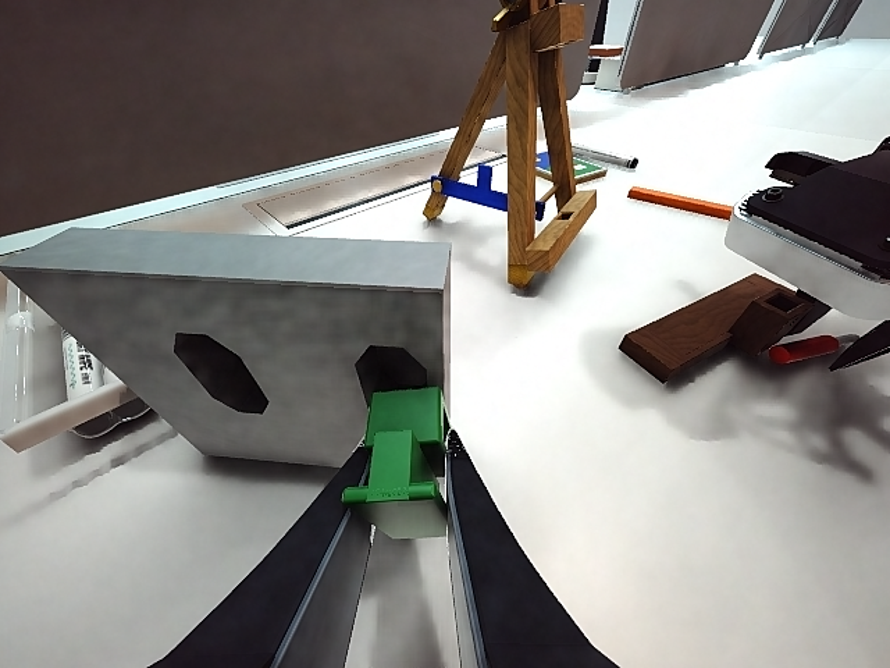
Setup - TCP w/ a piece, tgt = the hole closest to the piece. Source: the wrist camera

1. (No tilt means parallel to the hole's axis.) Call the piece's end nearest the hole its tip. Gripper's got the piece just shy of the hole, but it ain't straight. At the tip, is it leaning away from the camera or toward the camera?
Toward

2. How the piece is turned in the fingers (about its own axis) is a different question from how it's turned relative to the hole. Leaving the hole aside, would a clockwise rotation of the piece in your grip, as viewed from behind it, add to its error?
No

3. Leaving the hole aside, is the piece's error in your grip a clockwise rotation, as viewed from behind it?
No

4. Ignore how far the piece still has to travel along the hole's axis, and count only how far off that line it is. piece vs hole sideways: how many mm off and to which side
8.0 mm, right

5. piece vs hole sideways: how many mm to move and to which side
8.0 mm, left

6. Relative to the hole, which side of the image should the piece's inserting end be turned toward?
Right

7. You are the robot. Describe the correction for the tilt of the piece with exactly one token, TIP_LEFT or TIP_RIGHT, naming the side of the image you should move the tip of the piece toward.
TIP_RIGHT

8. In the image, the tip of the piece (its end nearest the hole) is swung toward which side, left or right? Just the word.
left
